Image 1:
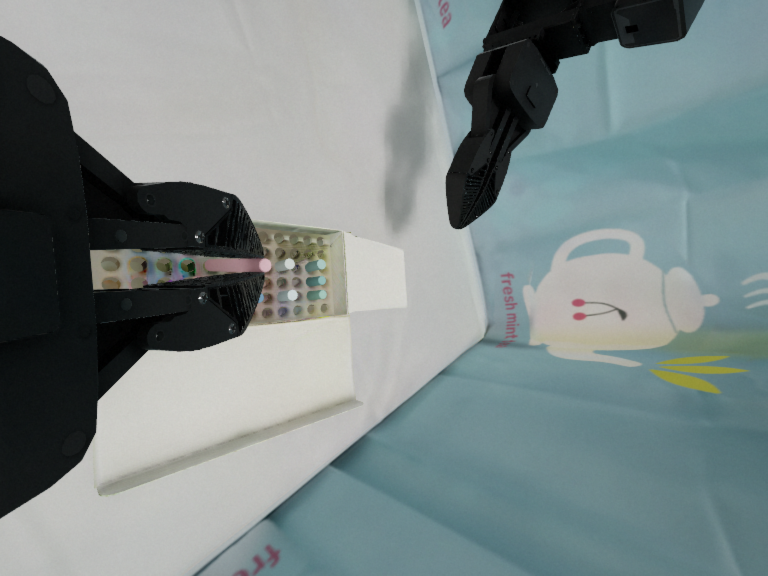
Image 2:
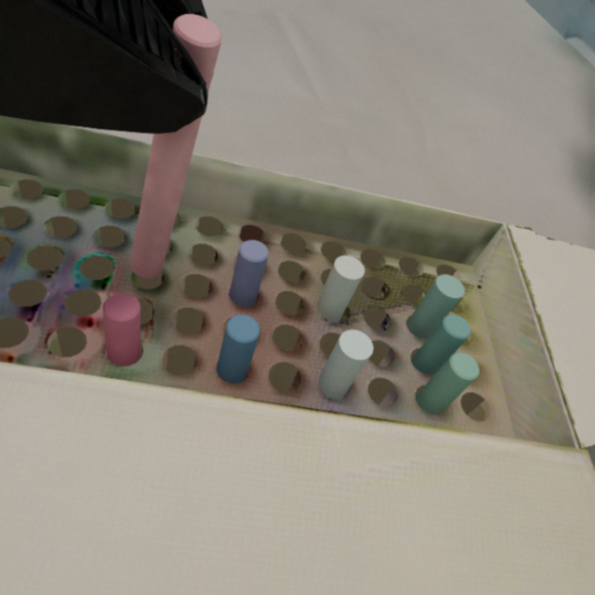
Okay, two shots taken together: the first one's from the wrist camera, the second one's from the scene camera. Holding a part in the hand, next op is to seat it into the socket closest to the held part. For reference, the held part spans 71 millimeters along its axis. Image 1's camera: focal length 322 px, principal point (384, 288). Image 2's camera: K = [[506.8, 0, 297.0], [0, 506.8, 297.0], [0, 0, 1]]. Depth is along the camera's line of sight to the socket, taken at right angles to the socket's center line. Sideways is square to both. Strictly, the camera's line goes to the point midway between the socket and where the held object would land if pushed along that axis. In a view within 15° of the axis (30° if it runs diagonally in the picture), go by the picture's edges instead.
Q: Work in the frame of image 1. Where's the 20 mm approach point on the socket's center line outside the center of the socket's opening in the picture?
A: (218, 262)
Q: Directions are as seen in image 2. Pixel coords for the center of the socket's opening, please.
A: (147, 276)
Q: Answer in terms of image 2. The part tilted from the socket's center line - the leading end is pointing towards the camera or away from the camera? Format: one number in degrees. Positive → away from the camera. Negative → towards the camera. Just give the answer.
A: 8
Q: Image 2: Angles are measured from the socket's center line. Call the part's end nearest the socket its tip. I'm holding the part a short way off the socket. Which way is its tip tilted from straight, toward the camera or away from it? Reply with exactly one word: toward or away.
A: away
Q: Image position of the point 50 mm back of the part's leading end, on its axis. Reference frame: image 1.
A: (247, 265)
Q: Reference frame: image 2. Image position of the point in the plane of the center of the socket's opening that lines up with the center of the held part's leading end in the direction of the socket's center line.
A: (146, 276)
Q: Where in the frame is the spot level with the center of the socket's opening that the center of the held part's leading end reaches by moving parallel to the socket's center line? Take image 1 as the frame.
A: (209, 266)
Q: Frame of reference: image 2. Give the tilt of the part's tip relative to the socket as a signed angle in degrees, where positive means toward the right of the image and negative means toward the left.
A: -6°
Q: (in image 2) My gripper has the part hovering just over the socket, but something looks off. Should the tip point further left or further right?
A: Further right.
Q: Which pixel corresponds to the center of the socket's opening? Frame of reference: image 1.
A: (209, 266)
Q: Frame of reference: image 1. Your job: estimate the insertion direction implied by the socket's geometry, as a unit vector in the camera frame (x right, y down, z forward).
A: [-0.69, 0.07, 0.72]
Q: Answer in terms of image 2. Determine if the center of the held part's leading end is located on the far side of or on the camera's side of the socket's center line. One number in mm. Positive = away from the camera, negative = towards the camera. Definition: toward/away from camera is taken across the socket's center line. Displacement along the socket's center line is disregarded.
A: 0
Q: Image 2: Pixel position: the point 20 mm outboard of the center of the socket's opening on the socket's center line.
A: (148, 225)
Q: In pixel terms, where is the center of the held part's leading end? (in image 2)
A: (146, 265)
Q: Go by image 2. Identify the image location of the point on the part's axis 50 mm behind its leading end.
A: (177, 125)
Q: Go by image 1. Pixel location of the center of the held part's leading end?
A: (211, 265)
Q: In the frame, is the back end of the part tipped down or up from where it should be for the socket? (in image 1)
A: down
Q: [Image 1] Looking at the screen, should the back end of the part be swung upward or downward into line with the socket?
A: upward
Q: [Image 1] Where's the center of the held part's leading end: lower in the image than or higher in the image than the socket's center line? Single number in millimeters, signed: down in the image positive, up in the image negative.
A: 0
